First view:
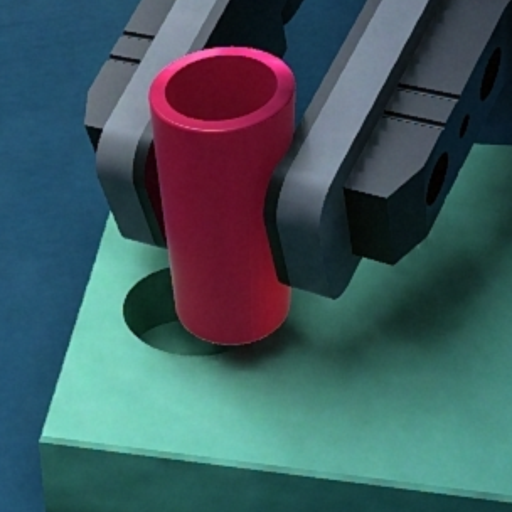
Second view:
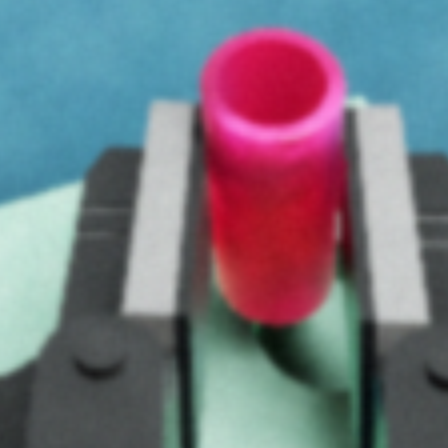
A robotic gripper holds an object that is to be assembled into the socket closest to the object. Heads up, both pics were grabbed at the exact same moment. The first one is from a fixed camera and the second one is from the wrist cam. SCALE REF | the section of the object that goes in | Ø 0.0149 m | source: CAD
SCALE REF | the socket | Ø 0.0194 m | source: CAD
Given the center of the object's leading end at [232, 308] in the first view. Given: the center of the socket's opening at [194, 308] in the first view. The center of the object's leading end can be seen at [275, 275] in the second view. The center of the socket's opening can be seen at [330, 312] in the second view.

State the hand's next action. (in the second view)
Tilt the object's top 6 deg toward the viewer, pivoting on its leading end. Shift the object 7 mm to the right and 3 mm toward the viewer. Then slide it straight in.
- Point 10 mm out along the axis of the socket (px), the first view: [195, 251]
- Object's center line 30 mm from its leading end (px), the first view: [222, 126]
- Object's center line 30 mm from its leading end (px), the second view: [272, 115]
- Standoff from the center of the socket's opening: 4 mm
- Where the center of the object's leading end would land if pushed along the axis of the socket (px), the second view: [276, 293]
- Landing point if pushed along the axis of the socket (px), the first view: [231, 333]
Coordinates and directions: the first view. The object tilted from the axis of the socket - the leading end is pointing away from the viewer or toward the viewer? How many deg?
Away, 5 deg
